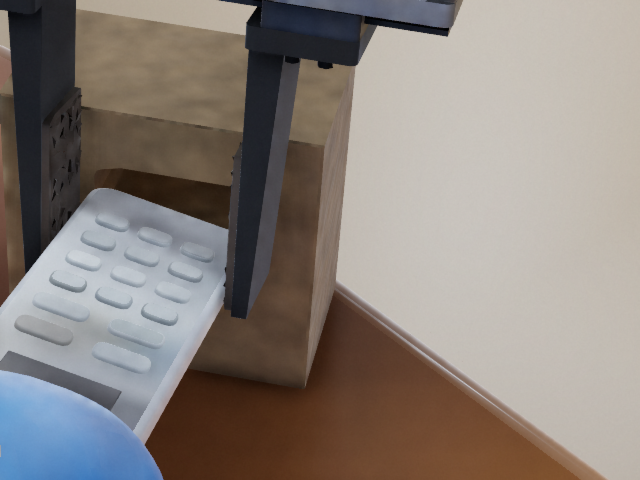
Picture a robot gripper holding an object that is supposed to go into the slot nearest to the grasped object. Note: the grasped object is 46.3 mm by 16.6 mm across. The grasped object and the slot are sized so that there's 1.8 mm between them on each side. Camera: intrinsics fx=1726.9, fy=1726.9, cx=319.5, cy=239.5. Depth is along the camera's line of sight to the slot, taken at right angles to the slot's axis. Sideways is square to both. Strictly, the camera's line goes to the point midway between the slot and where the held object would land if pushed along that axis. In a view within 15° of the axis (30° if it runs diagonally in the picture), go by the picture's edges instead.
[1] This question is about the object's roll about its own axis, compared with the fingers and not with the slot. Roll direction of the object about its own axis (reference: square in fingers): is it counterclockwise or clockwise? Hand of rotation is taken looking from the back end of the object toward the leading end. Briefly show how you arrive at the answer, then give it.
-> Across its leading end, its midline runs from [100, 204] to [238, 253]
Square in the fingers, that would run from [98, 216] to [240, 241]
So it's rolled about 11° clockwise
Final answer: Clockwise
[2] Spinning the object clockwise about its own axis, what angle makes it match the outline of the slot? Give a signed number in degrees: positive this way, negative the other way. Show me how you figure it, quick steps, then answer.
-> Across its leading end, its midline runs from [100, 204] to [238, 253]
Matched to the slot, that would run from [98, 216] to [240, 241]
So it's rolled about 11° clockwise
Final answer: -11
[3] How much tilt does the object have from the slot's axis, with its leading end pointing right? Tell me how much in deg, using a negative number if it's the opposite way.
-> 4
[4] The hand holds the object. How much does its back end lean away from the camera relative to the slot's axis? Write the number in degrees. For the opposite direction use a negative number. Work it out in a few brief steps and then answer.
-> If it were straight, the object would be seen about 39° from end-on
It's seen about 28° from end-on
Its back end leans 39 - 28 = 11° closer to the camera, so its leading end points farther from the camera
Final answer: -11
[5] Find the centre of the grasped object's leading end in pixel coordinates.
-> [169, 228]
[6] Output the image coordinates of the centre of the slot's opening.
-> [180, 207]
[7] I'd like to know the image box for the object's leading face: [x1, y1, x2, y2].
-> [98, 187, 241, 268]
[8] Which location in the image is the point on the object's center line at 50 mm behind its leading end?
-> [117, 306]
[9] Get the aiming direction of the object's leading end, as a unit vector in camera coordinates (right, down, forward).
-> [0.18, -0.40, 0.90]
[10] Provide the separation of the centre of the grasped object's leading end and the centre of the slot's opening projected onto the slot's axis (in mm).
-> 10.4 mm
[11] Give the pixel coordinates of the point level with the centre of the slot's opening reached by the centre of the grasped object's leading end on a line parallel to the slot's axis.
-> [178, 207]
